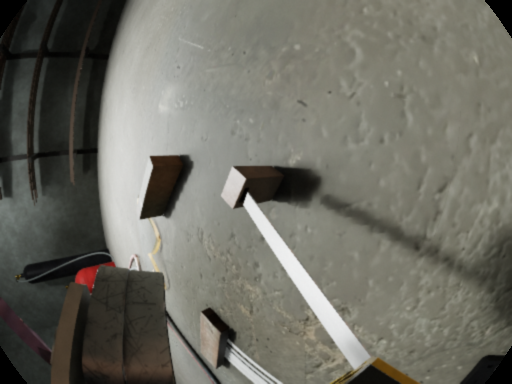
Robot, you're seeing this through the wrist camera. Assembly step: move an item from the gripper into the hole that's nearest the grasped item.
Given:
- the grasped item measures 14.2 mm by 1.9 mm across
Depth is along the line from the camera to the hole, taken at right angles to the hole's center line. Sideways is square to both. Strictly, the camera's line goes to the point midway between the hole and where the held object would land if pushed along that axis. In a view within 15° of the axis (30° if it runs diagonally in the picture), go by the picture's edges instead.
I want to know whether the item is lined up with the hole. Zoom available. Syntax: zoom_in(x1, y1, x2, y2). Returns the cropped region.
zoom_in(210, 160, 310, 260)
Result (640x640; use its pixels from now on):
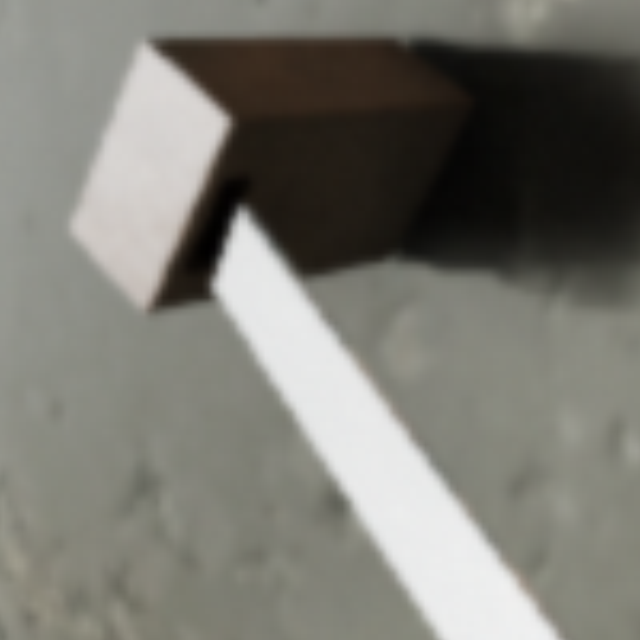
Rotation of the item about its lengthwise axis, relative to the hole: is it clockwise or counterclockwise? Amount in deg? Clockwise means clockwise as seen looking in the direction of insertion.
Unclear from this view: probably between 22° clockwise and 11° counterclockwise. A closer look or another angle would help.
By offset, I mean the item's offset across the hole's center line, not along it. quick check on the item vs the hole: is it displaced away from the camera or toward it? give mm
toward the camera, 6.6 mm
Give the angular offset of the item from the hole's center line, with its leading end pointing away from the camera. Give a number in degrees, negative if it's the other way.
24
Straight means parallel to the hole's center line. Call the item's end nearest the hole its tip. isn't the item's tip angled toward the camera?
no
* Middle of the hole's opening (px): (217, 225)
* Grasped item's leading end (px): (231, 248)
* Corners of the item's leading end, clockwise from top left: (239, 206), (251, 208), (223, 288), (212, 287)
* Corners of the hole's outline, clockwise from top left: (224, 179), (254, 175), (211, 269), (181, 275)
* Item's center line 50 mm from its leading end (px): (368, 447)
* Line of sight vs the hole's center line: 59°
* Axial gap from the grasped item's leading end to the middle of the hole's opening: 8.5 mm
